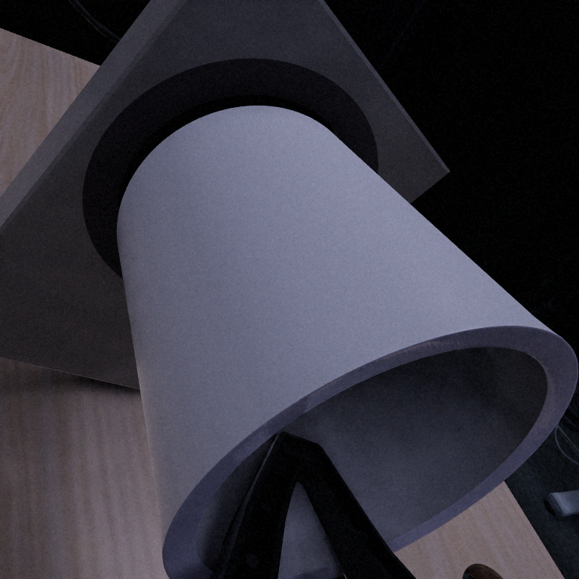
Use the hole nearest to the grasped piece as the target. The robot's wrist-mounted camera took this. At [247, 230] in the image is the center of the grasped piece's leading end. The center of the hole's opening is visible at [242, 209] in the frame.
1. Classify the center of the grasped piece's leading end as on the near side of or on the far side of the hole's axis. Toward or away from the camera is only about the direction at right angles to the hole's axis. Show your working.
Leading end at [247, 230], hole at [242, 209]
Gap along the axis ≈ 19.4 mm
Pushed straight in, it lands at [234, 195]
Its miss has a component of 14.8 px to the near side
Scale that way ≈ 2.13 px/mm
Offset = 14.8 / 2.13 = 6.9 mm
=> Near side
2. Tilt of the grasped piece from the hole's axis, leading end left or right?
Left
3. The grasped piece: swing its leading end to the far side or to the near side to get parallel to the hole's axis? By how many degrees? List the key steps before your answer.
If it were straight, the grasped piece would be seen about 43° from end-on
It's seen about 37° from end-on
Its tail end leans 43 - 37 = 6° to the near side, so its leading end points to the far side
=> Near side, 6°
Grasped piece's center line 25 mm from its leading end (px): [271, 275]
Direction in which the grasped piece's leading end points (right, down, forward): [-0.35, -0.62, 0.70]
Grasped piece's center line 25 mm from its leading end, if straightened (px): [267, 284]
